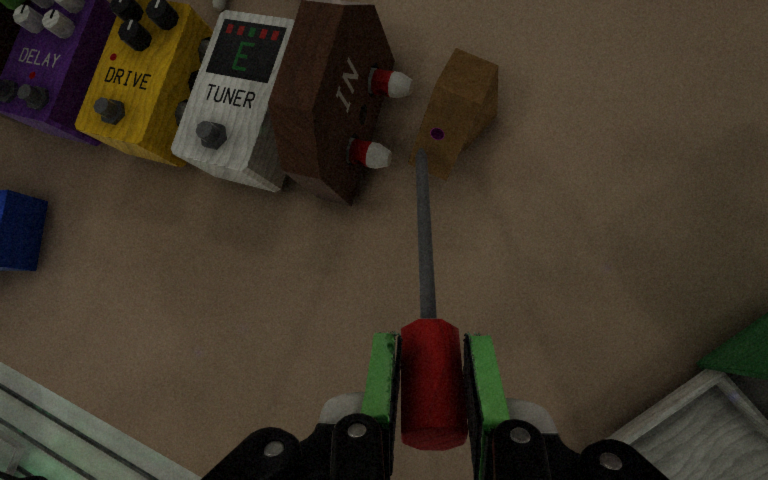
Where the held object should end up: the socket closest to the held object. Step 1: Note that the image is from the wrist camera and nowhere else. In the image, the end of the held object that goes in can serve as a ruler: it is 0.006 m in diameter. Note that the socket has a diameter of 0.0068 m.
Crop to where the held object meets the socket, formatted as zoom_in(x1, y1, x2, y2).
zoom_in(370, 90, 470, 190)
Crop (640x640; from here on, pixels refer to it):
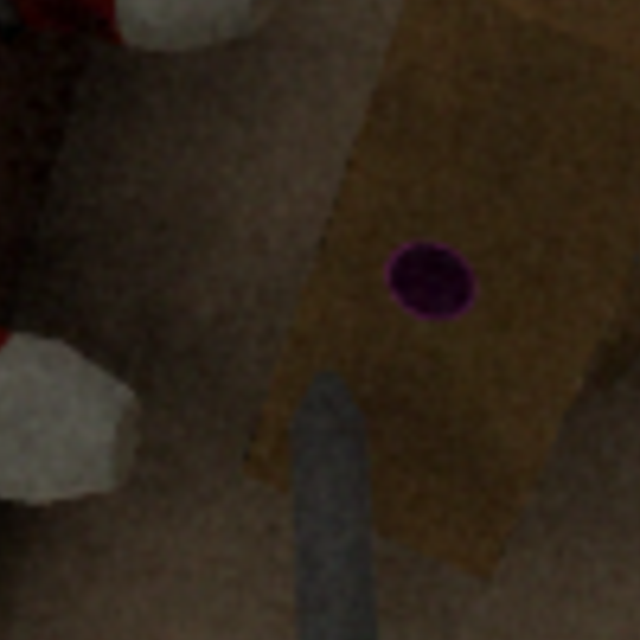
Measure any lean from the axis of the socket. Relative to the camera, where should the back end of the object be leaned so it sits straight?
Away from the camera
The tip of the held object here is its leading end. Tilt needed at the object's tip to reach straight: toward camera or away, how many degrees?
Toward, 8°
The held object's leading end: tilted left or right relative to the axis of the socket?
Left
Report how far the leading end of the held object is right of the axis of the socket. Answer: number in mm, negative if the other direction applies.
-3.8
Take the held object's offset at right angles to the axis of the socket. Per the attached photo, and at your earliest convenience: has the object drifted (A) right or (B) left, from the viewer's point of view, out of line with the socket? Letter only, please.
B
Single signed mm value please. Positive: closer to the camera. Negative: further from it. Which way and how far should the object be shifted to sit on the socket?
6.2
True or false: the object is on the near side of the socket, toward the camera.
False
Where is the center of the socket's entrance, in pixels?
(431, 281)
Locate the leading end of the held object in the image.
(326, 380)
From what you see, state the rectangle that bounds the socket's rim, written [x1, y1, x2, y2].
[389, 245, 472, 317]
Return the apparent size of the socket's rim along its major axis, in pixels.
86
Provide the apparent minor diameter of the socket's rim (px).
69
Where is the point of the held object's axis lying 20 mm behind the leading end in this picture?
(333, 543)
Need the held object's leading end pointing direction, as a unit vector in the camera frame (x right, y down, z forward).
[0.03, -0.74, 0.67]
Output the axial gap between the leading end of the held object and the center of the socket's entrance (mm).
8.9
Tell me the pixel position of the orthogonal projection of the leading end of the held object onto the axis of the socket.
(398, 347)
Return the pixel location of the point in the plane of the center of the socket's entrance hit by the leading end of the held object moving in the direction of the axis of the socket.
(360, 314)
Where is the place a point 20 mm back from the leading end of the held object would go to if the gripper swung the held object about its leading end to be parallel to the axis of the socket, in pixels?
(244, 538)
